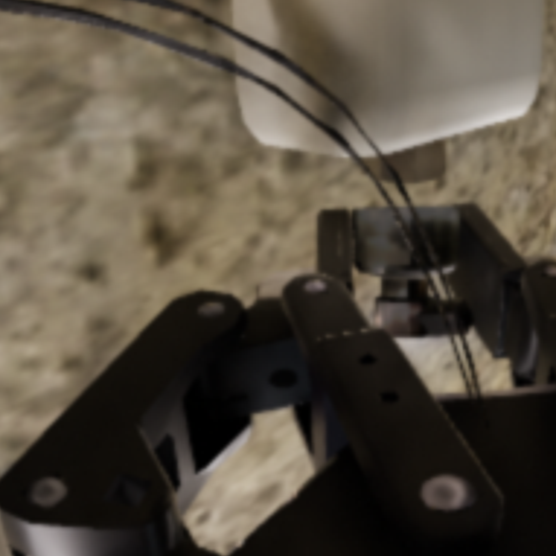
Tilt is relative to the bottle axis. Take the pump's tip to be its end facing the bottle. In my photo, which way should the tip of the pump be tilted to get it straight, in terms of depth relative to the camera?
Toward the camera
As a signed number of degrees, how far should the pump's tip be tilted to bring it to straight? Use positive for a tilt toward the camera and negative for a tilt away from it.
+18°
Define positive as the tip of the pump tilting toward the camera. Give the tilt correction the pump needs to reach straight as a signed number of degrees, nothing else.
18
